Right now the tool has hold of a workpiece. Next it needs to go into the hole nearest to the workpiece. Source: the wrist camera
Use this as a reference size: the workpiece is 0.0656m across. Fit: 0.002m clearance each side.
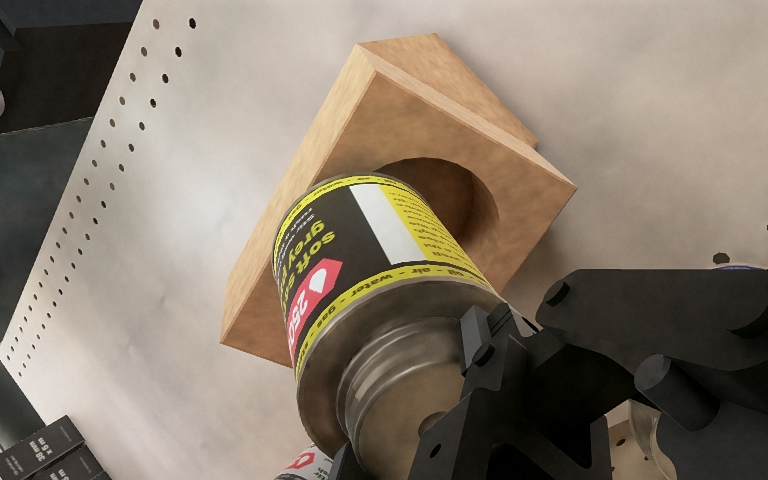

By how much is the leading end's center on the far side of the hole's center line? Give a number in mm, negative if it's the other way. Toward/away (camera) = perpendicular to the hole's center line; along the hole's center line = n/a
-7.5

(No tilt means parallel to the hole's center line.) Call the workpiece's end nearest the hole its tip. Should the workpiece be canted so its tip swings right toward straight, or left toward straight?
Right

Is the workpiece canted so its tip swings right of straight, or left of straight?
Left

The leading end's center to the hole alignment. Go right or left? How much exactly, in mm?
right, 23.2 mm

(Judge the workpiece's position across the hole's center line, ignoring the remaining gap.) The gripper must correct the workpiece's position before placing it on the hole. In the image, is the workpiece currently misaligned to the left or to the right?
To the left

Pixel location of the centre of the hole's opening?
(416, 240)

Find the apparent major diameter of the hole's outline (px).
174 px

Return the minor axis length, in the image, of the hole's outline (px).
150 px

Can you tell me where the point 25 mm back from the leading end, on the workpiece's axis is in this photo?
(372, 284)

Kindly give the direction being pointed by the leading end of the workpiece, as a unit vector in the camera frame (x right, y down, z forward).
[-0.25, -0.44, 0.87]

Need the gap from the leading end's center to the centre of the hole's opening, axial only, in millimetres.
6.0 mm

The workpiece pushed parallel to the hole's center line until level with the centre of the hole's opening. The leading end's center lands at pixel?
(355, 244)

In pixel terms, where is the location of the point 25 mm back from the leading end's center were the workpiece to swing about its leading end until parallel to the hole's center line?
(366, 285)
